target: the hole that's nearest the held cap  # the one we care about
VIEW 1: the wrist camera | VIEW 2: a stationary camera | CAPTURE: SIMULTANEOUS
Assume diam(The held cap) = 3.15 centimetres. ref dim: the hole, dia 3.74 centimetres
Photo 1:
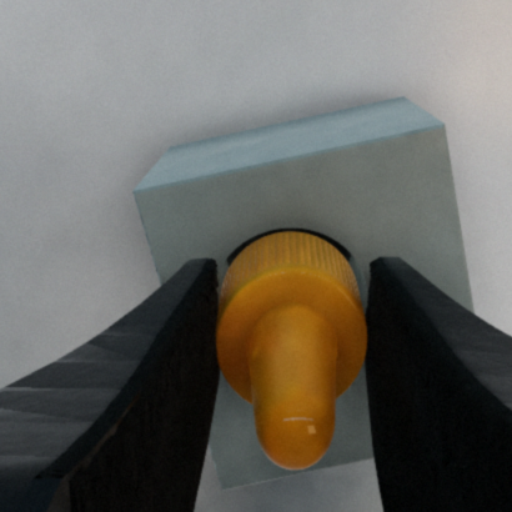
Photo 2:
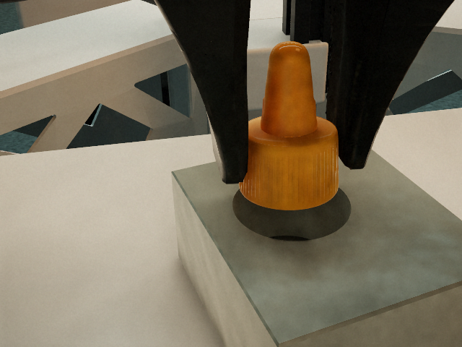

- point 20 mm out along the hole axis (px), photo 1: (292,357)
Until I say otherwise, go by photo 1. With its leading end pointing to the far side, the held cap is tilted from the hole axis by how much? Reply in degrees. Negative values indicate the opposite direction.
7
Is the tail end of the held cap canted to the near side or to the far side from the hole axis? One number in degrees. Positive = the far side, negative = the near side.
-7
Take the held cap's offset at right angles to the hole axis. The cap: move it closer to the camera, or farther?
Farther
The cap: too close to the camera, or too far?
Too close
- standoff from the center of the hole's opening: 4 mm
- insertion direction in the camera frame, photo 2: [0.02, 0.85, 0.53]
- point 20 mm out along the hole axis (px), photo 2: (293,148)
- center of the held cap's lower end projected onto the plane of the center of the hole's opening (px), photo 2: (287,197)
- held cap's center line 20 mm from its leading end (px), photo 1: (291,344)
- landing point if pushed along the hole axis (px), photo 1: (289,286)
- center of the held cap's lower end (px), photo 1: (289,296)
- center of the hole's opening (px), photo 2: (291,203)
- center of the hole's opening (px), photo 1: (290,300)
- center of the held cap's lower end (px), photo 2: (288,186)
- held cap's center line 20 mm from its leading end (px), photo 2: (288,127)
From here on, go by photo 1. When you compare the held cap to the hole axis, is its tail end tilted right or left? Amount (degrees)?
0°
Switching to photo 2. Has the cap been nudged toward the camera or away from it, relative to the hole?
Away from it
